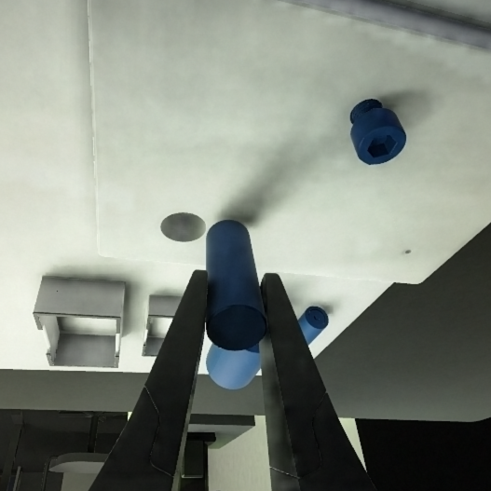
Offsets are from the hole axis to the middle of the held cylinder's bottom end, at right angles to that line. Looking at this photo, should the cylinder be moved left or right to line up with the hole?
It should be moved left.

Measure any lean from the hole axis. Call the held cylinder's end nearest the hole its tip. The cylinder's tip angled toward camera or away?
away

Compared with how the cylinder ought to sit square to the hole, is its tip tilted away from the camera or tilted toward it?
Away from the camera

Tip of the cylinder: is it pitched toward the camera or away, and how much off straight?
Away, 23°
